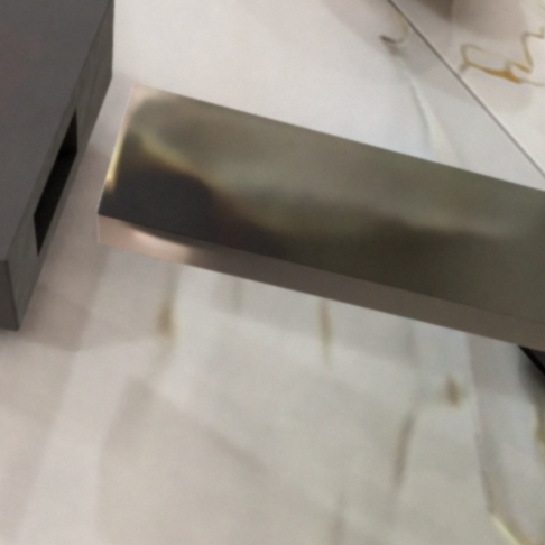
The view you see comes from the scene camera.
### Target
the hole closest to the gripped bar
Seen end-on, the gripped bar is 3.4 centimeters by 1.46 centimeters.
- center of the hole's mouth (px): [57, 180]
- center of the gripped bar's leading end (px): [115, 163]
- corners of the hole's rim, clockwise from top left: [76, 105], [77, 151], [37, 257], [33, 215]
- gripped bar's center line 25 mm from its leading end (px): [222, 190]
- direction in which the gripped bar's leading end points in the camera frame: [-0.97, -0.23, -0.09]
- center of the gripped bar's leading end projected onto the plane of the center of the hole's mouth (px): [53, 148]
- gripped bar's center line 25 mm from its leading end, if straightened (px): [223, 189]
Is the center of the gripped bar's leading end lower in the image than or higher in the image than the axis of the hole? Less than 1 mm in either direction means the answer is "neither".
higher
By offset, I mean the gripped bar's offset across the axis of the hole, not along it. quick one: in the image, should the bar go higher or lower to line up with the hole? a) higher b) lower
b
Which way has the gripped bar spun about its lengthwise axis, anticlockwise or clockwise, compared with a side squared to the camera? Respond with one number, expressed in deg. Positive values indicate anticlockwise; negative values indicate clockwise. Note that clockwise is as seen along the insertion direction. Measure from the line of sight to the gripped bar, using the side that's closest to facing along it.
-30.7
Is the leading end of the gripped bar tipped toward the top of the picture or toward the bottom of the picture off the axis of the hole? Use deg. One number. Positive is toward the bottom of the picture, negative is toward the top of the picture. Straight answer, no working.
-0.5
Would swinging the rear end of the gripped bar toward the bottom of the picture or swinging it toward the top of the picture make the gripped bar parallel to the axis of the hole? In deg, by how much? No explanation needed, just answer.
0.5° up
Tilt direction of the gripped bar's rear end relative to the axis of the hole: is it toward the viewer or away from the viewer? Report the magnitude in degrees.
1.2° away
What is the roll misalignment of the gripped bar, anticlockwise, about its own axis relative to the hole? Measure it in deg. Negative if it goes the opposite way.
+11.2
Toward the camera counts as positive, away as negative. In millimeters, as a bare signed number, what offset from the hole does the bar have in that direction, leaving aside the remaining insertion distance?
9.9
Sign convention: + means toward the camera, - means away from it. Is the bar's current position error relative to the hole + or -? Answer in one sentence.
The error is +.
